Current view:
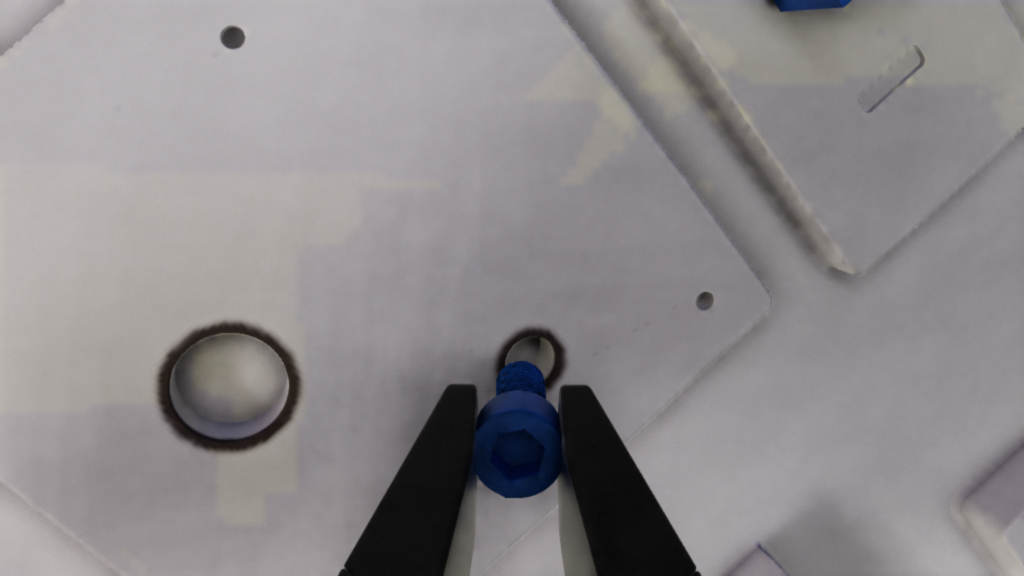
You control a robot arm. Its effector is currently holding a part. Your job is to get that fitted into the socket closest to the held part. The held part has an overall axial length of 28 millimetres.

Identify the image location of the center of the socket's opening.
(531, 363)
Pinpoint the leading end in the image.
(520, 383)
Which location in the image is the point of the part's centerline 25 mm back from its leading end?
(518, 445)
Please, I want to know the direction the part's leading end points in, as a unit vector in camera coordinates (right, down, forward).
[0.02, -0.23, 0.97]
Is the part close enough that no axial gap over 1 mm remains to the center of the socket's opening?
No
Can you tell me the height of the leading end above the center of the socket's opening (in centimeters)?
0.77 cm
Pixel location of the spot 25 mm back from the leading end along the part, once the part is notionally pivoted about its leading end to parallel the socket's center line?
(567, 445)
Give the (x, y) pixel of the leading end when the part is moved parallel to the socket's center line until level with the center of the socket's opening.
(508, 367)
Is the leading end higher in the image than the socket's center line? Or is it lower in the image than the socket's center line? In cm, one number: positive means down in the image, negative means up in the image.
+0.04
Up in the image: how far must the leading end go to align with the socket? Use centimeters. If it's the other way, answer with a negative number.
+0.04
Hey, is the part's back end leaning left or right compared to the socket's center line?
Left
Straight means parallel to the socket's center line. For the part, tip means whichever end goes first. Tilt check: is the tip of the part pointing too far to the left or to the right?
right
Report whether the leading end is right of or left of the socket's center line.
Left
